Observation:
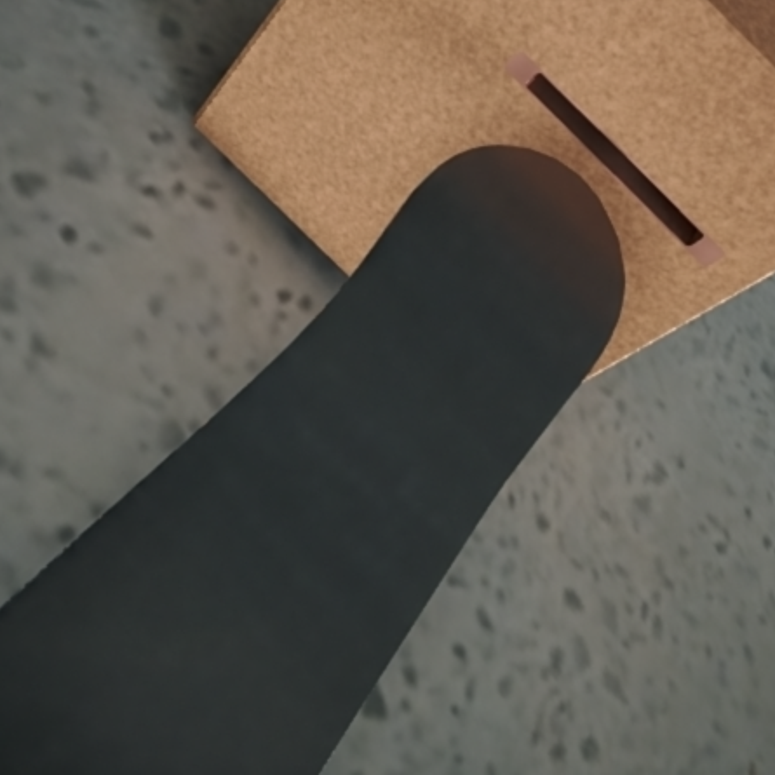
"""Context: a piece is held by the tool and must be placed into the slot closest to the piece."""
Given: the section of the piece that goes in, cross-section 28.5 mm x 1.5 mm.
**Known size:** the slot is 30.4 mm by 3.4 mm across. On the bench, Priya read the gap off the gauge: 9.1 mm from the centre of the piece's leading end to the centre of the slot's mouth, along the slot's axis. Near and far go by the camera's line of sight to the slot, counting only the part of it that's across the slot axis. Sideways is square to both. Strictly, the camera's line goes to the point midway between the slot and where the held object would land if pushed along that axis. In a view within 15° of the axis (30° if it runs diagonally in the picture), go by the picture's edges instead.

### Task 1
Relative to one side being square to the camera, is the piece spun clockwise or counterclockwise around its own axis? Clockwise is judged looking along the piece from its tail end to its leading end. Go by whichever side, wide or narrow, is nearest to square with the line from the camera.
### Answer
clockwise

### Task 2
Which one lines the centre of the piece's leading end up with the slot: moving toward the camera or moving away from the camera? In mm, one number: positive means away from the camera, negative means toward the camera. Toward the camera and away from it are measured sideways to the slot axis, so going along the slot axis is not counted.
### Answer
2

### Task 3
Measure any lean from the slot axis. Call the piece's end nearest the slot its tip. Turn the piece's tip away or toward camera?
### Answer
away

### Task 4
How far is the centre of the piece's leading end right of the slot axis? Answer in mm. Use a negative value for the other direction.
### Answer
-2

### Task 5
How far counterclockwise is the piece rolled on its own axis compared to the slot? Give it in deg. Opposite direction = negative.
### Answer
0

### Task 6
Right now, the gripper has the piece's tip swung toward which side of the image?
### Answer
Right

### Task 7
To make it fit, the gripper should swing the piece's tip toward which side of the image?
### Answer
Left

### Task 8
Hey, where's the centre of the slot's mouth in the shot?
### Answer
(614, 160)

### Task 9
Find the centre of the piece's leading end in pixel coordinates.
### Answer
(582, 181)

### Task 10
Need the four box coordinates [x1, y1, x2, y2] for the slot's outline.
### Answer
[523, 70, 706, 247]

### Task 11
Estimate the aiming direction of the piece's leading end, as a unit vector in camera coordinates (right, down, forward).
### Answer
[0.54, -0.56, 0.63]

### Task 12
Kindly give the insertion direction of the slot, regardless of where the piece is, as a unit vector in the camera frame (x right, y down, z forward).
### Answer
[0.50, -0.54, 0.67]

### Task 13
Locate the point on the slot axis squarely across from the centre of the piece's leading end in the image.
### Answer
(588, 197)

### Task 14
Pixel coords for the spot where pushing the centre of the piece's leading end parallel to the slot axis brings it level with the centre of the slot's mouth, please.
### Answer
(608, 144)
